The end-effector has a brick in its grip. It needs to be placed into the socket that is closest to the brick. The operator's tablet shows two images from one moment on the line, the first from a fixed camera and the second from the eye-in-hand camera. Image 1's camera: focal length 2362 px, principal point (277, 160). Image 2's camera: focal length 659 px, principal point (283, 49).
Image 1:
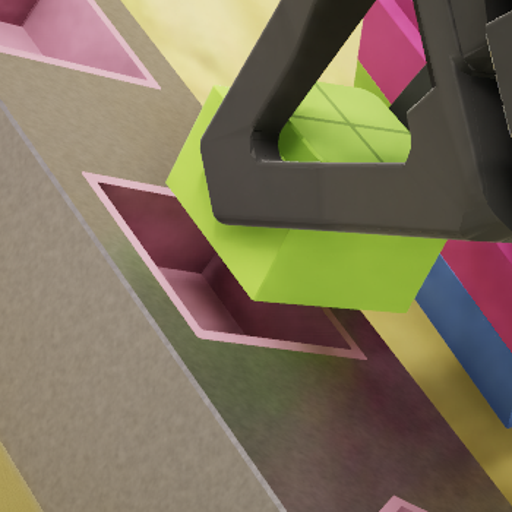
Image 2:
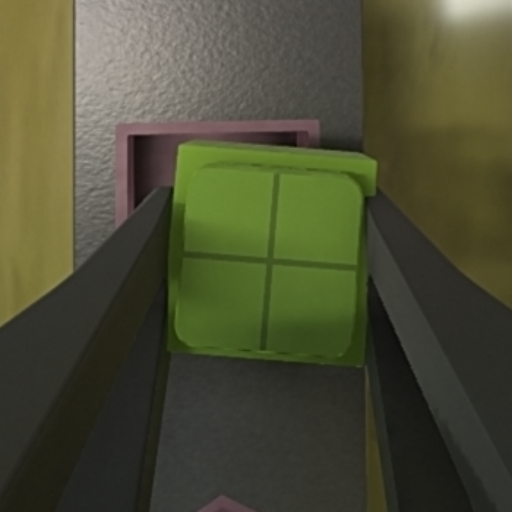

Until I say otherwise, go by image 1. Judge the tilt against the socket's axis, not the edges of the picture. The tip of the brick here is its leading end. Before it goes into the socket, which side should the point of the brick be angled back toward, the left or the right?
It should be angled back toward the left.
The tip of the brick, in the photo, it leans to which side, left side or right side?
right
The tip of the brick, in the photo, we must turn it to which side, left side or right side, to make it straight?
left
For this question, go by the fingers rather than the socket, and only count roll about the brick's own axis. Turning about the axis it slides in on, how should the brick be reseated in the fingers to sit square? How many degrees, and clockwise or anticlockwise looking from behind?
5.1 degrees anticlockwise
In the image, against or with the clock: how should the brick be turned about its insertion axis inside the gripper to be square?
against the clock
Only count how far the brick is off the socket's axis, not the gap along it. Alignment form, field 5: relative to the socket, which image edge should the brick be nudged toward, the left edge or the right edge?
Left edge
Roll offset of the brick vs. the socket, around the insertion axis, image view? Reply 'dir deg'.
cw 5.5
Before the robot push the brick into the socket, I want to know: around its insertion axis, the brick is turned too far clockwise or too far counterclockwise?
Too far clockwise
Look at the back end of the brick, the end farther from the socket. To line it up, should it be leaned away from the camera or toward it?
Away
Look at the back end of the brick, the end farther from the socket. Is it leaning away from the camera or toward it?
Toward it
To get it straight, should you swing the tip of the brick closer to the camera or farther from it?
closer
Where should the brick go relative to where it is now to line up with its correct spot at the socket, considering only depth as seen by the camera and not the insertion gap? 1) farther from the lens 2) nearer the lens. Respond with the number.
2
